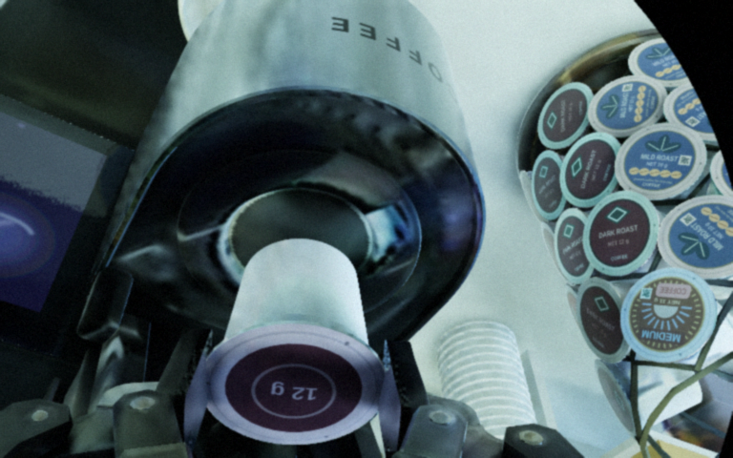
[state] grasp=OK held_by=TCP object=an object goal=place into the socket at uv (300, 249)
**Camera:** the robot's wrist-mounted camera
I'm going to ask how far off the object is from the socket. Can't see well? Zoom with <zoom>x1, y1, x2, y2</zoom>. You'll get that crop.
<zoom>130, 70, 500, 440</zoom>
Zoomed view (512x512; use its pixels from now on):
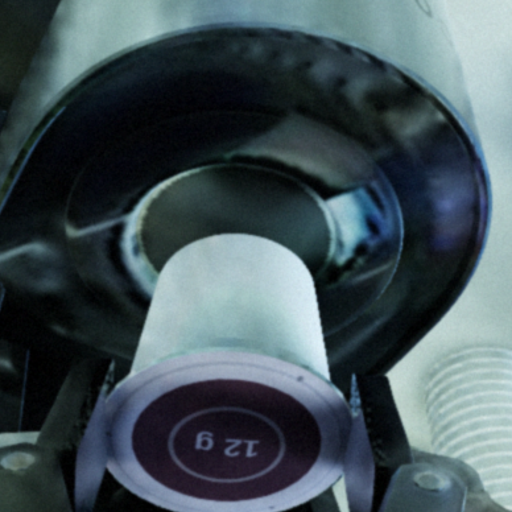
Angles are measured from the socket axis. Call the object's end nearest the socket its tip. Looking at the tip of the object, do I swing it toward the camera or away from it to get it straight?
Toward
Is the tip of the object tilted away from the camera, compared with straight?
Yes
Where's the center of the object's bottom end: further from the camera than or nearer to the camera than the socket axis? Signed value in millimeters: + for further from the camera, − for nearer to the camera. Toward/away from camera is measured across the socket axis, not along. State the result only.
-4.4
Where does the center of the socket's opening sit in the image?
[235, 249]
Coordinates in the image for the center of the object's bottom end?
[236, 293]
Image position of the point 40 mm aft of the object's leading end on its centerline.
[228, 426]
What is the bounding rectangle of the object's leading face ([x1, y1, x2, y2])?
[156, 231, 314, 348]
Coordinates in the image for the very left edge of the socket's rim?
[125, 244]
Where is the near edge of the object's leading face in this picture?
[239, 231]
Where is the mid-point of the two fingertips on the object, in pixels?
[229, 407]
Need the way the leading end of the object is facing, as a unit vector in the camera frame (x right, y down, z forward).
[-0.04, -0.61, 0.79]
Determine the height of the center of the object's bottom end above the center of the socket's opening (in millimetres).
19.4 mm
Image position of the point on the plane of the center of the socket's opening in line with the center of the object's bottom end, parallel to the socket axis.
[239, 236]
